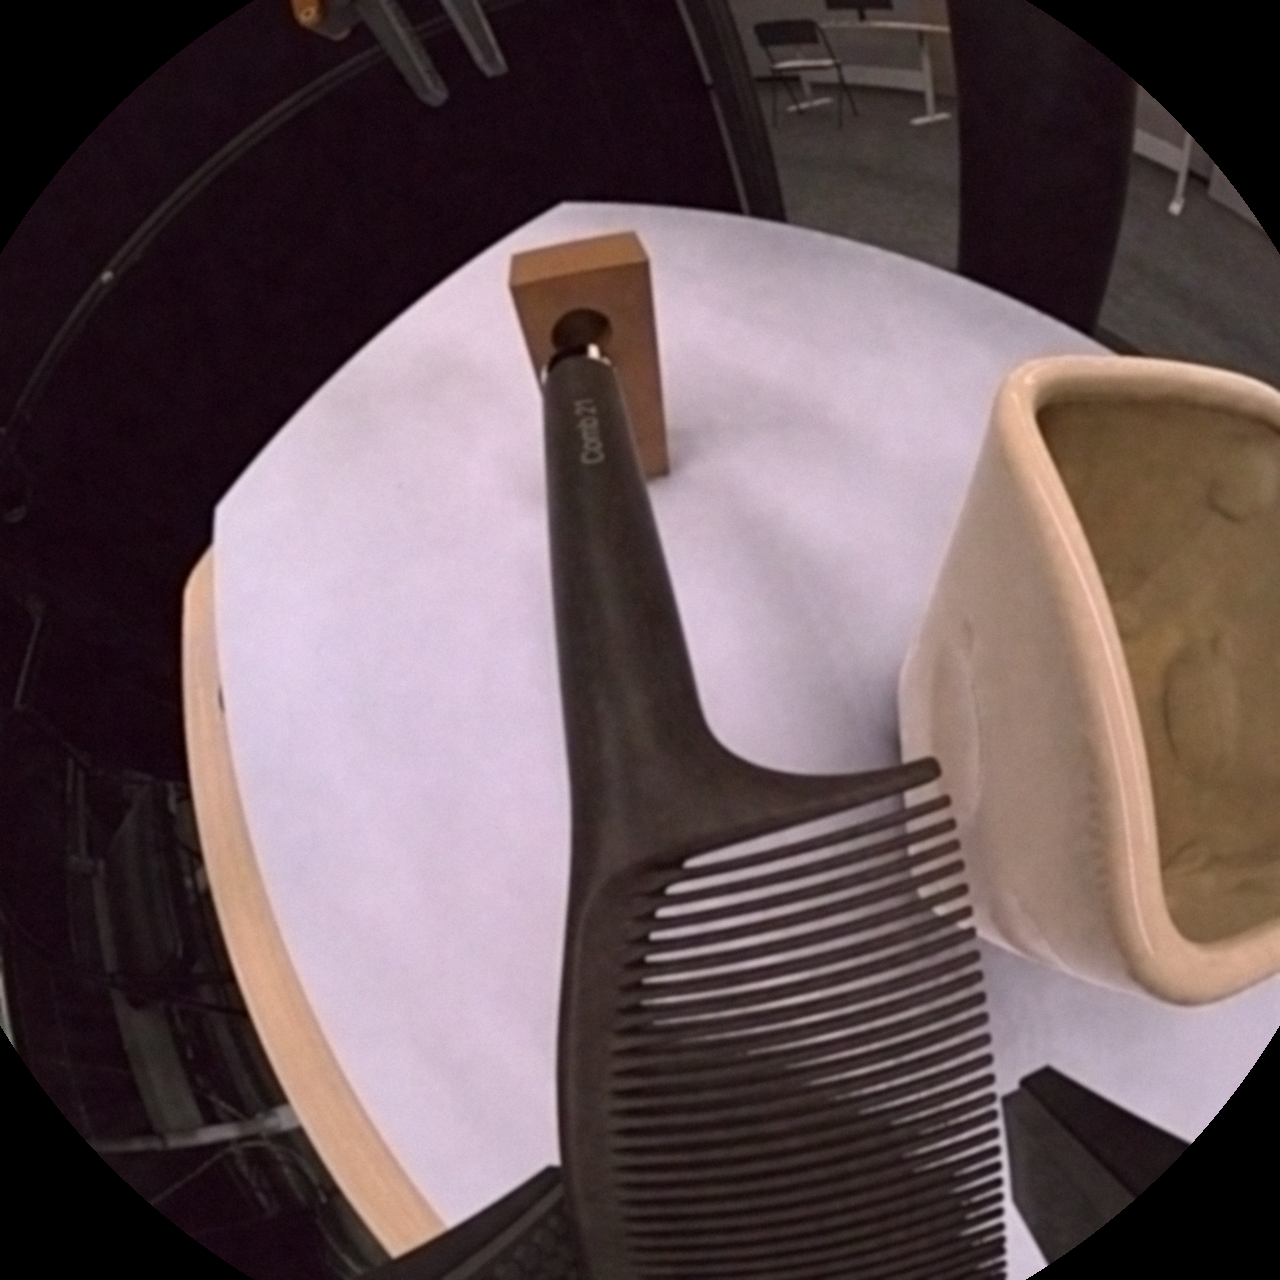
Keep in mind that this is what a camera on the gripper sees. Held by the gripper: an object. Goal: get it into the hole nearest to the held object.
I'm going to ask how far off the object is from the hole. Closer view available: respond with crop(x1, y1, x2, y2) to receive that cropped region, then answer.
crop(340, 240, 800, 700)
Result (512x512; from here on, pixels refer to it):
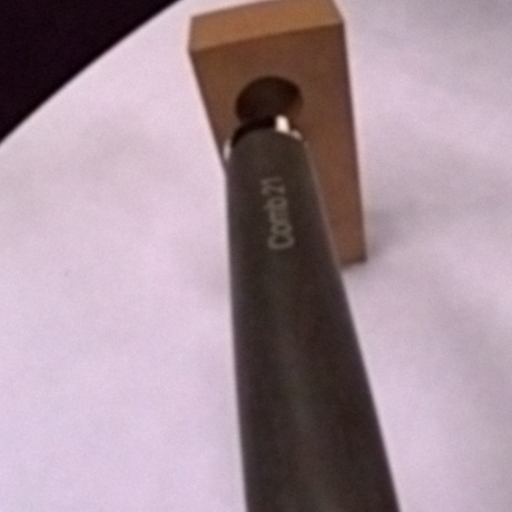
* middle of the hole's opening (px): [269, 105]
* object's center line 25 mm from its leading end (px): [274, 206]
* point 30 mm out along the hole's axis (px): [278, 162]
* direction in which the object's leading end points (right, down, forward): [-0.16, -0.84, 0.52]
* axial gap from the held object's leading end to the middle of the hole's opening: 33.6 mm
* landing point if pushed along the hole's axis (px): [256, 85]
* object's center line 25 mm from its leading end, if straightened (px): [274, 214]

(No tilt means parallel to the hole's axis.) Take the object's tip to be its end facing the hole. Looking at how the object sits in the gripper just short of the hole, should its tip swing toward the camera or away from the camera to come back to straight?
Its tip should swing 4.6° toward the camera.

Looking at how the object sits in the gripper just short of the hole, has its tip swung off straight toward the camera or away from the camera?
Its tip has swung 4.6° away from the camera.

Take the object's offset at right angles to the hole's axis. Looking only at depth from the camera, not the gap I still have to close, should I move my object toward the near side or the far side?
Toward the far side.

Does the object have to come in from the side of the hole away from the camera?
No
